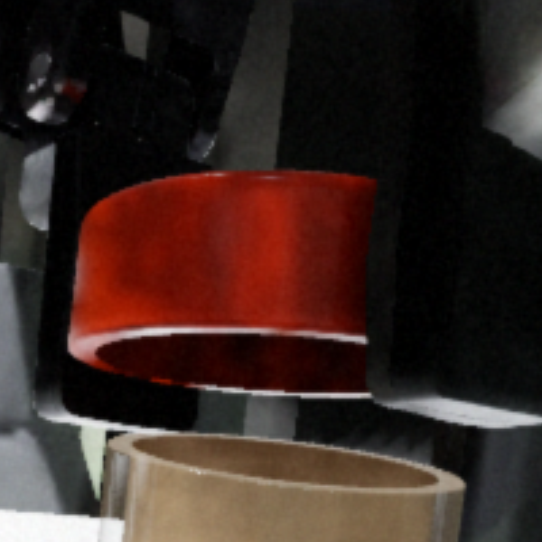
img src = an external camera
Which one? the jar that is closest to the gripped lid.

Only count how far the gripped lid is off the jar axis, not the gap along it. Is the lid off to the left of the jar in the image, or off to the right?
It's off to the left.
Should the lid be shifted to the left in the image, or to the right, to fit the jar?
It should be shifted to the right.
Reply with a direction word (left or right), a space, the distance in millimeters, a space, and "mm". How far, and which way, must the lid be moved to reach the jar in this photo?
right 2.3 mm
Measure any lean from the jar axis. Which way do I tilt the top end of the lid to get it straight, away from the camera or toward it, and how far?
Toward the camera, 12 degrees
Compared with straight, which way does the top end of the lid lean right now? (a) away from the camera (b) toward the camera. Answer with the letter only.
a
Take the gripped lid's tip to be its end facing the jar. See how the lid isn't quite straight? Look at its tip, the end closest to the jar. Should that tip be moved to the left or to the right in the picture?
Left
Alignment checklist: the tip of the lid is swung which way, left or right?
right
